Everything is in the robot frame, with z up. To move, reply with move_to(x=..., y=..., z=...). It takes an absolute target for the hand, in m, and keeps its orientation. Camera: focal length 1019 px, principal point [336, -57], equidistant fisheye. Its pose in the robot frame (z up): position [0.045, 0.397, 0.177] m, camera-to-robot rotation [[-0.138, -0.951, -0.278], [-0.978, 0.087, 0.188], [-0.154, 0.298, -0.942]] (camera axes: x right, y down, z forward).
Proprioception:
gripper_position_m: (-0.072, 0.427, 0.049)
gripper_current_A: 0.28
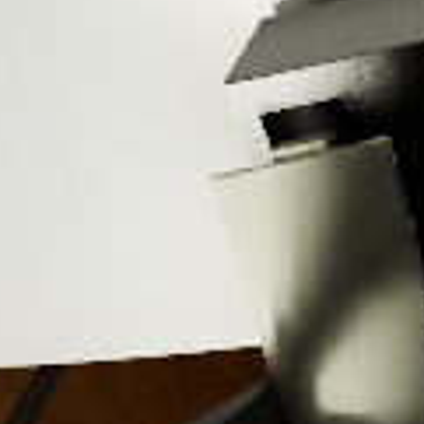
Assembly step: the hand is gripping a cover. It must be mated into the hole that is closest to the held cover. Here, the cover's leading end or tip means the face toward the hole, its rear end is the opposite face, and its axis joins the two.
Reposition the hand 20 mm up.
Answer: move_to(x=-0.072, y=0.427, z=0.069)
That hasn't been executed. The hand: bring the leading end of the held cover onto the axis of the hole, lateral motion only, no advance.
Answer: move_to(x=-0.070, y=0.427, z=0.049)
